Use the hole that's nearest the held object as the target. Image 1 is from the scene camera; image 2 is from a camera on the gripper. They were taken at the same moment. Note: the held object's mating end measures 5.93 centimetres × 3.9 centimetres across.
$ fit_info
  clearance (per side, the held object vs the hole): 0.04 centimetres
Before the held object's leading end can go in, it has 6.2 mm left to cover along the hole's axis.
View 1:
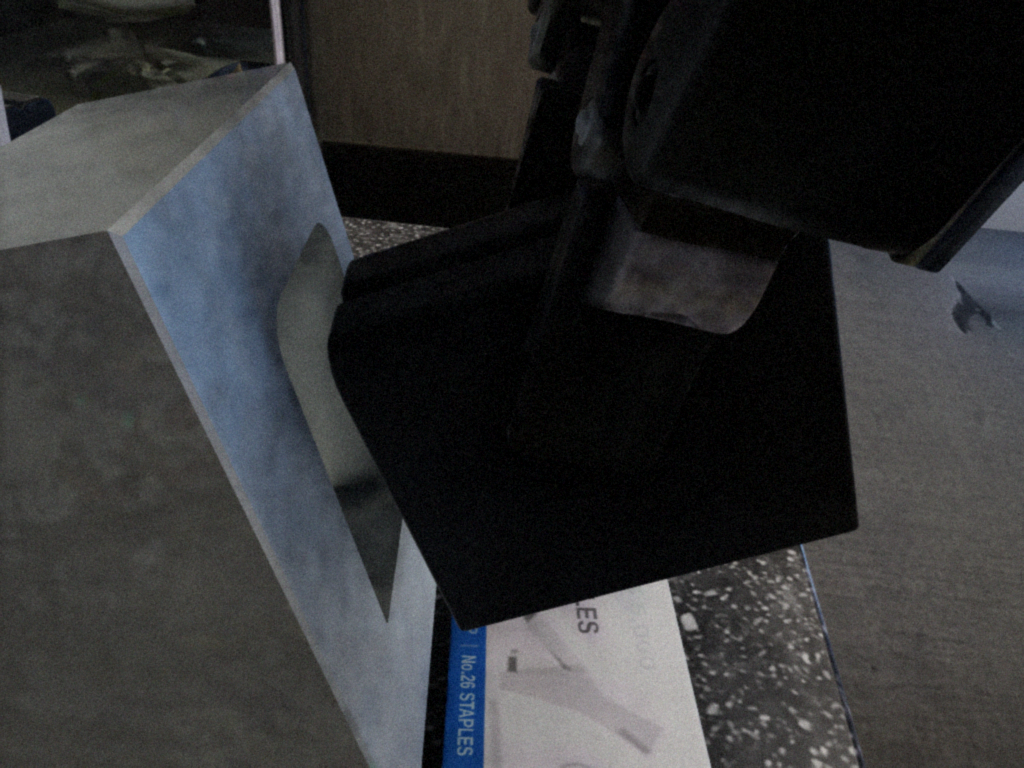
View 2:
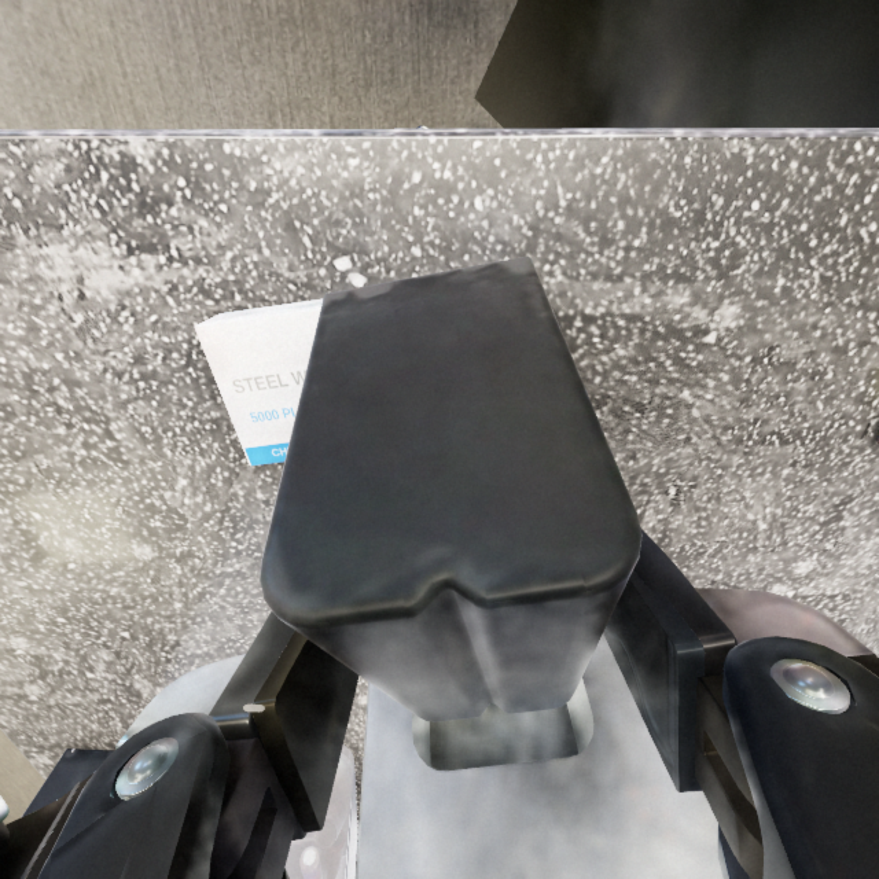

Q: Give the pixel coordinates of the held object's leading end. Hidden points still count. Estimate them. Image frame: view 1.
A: [401, 440]

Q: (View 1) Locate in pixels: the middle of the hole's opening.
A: [354, 416]

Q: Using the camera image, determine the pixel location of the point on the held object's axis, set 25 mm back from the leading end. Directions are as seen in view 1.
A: [536, 401]

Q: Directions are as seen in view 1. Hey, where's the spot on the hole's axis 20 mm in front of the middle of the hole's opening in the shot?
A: [469, 398]

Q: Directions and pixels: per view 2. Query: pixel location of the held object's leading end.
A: [478, 583]

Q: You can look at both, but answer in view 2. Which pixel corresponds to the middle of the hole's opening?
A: [487, 621]

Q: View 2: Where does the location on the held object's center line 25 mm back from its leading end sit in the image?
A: [468, 540]

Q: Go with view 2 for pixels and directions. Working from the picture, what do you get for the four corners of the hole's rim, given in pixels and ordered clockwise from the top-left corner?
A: [411, 533], [537, 518], [604, 755], [412, 774]

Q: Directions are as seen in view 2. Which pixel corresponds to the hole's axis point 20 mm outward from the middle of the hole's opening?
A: [483, 582]

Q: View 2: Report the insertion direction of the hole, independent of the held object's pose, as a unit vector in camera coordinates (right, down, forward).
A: [0.12, 0.73, 0.67]

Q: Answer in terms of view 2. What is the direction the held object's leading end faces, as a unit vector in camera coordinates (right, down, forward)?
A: [0.15, 0.63, 0.76]

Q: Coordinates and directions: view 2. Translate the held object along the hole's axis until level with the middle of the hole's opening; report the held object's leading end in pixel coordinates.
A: [479, 594]

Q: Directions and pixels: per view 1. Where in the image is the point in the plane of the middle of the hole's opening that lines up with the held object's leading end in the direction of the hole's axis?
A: [367, 446]

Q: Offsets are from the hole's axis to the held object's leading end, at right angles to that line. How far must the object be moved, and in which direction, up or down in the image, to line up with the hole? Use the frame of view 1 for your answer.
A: 5 mm up

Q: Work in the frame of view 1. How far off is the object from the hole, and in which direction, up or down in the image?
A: 5 mm down

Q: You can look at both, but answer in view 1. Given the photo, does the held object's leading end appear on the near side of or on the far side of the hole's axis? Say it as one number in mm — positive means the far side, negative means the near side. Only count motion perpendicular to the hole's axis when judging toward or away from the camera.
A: +5

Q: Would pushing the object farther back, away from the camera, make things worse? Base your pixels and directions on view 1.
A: Yes

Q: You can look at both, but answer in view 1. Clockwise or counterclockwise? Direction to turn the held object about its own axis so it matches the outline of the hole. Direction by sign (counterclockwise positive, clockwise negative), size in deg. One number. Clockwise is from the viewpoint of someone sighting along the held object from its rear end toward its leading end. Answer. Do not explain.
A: +1

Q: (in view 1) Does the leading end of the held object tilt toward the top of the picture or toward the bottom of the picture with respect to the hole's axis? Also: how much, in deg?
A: 7 degrees down

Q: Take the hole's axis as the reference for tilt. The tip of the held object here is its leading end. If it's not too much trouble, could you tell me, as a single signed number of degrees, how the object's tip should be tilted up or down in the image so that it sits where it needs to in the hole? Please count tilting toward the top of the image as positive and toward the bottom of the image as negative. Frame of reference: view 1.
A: +7°

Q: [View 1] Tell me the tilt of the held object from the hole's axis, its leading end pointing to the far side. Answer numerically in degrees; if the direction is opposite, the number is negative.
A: +2

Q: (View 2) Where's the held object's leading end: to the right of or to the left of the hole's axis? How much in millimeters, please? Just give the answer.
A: 1 mm left
